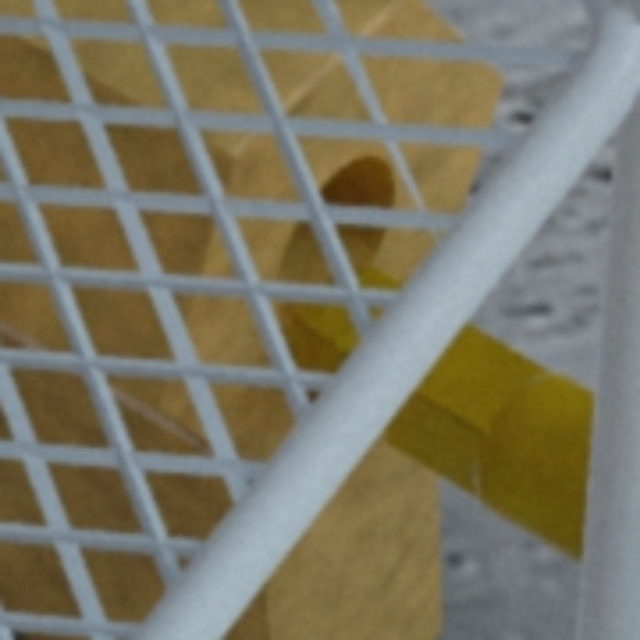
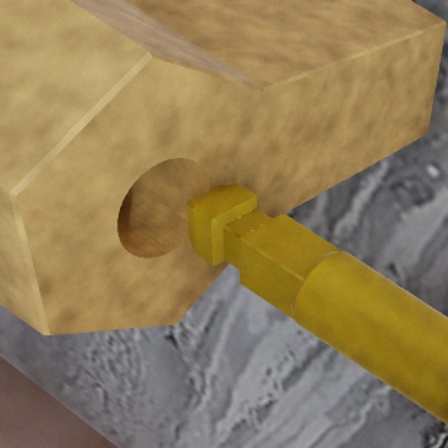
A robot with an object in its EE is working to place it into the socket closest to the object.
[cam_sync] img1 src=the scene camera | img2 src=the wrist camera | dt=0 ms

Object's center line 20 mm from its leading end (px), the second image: (318, 285)
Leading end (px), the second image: (203, 210)
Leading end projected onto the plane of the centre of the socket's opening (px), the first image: (314, 316)
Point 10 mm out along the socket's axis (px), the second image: (224, 248)
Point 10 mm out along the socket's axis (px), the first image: (436, 297)
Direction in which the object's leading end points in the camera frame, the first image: [-0.77, -0.48, 0.42]
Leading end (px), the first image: (315, 316)
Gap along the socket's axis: 0.1 mm
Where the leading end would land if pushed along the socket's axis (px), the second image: (203, 209)
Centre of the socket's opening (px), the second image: (166, 209)
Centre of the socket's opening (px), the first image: (335, 241)
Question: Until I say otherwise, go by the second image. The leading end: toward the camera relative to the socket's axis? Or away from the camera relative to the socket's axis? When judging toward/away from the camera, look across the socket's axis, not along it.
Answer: Away
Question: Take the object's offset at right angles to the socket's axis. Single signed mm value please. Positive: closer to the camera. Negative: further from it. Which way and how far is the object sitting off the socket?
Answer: -6.2
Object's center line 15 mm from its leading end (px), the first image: (464, 405)
